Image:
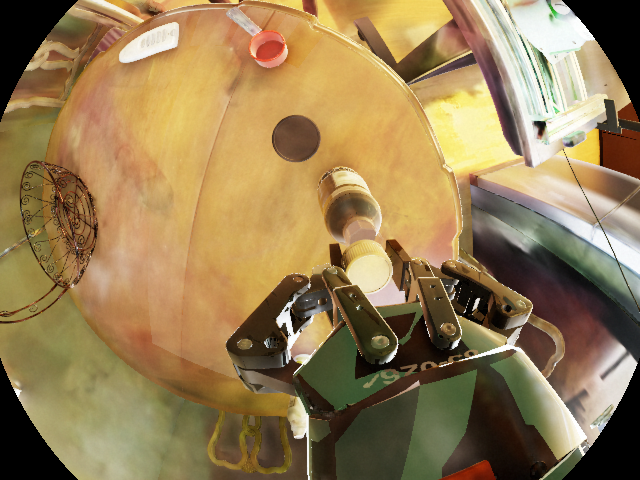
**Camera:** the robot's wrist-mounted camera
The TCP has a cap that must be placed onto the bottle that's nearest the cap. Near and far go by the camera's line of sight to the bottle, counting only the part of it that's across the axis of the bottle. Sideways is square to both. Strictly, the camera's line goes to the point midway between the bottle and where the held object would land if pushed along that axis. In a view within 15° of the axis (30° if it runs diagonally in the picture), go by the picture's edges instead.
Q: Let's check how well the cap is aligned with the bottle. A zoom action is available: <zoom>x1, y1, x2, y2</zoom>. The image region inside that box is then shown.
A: <zoom>320, 200, 420, 300</zoom>
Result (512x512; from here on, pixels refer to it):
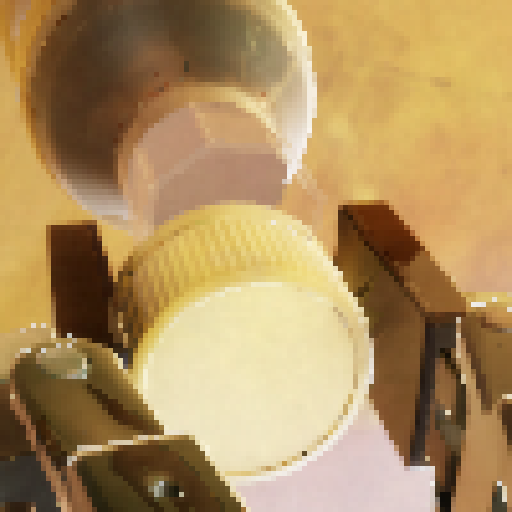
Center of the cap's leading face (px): (223, 312)
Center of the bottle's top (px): (232, 226)
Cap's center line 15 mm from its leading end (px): (245, 367)
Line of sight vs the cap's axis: 31°
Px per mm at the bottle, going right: 7.0
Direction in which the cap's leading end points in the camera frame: [-0.03, -0.39, 0.92]
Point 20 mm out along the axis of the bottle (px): (262, 293)
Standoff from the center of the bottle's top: 8.2 mm
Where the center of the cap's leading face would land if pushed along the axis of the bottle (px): (213, 285)
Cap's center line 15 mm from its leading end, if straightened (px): (244, 369)
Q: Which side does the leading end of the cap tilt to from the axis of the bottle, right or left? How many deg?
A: 1° left
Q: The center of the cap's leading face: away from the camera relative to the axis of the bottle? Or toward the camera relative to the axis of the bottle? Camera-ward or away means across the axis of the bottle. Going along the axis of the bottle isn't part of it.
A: Away
